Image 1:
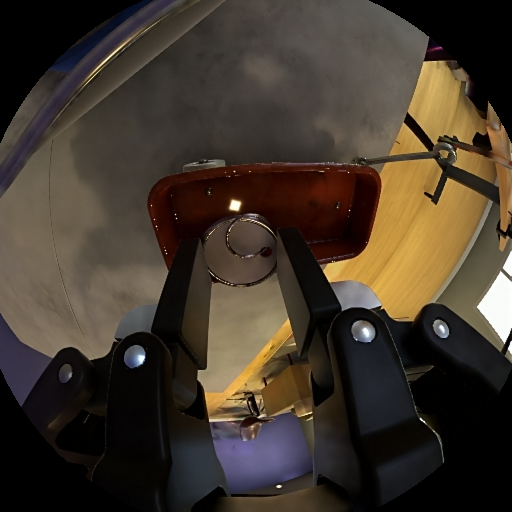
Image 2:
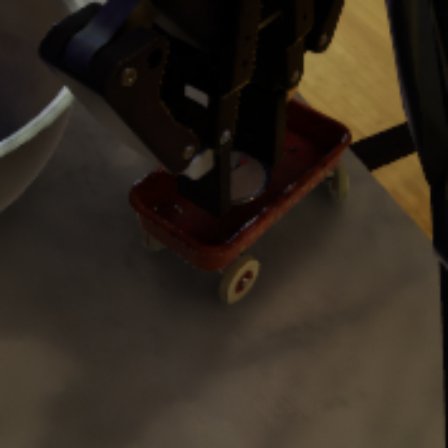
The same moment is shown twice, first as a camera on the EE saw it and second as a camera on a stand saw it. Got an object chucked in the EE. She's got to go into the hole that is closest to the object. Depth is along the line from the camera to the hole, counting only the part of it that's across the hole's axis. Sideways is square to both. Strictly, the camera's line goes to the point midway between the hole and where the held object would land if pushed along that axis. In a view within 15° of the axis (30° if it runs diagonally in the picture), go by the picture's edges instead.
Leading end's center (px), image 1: (243, 251)
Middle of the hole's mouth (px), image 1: (283, 225)
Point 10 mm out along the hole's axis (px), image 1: (292, 238)
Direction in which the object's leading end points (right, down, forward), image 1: [-0.10, -0.57, 0.82]
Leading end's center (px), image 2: (230, 177)
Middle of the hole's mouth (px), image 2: (247, 162)
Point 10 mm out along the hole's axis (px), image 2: (249, 143)
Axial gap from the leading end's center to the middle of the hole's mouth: 6.4 mm
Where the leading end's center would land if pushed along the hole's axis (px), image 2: (229, 189)
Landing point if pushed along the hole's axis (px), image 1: (240, 242)
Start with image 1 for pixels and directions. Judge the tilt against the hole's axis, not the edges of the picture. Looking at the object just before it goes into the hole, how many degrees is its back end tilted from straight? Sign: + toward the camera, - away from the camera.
+3°
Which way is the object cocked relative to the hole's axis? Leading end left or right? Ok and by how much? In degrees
Right, 5°
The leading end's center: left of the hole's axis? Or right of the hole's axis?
Left
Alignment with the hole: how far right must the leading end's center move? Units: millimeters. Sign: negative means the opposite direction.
+18.2
